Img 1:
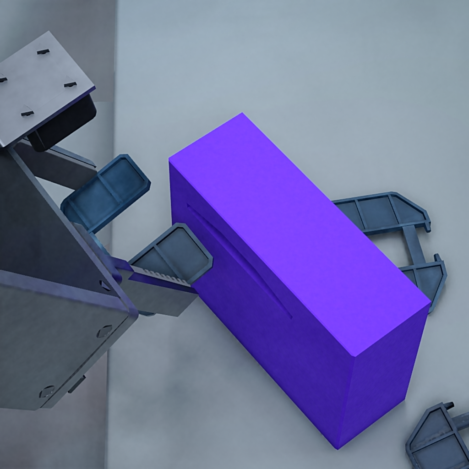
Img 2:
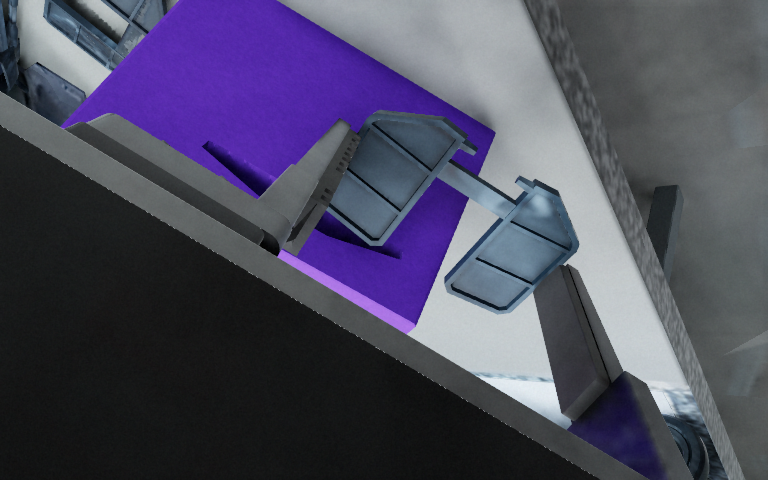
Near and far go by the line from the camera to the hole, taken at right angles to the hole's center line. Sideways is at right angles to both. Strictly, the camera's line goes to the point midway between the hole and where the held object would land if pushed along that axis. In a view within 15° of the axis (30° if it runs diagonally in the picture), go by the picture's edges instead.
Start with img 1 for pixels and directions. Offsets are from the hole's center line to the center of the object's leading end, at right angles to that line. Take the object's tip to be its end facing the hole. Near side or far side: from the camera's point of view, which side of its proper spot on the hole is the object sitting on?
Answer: Far side

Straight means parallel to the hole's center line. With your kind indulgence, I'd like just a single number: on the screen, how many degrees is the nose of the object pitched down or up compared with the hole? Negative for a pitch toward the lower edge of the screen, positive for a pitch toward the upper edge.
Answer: +6°

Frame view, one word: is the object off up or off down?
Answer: up

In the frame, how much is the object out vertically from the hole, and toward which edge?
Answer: 31.9 mm, toward the top edge

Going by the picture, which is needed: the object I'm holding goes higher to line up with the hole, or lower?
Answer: lower

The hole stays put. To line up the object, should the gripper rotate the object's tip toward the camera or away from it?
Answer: Rotate the tip 18° away from the camera.
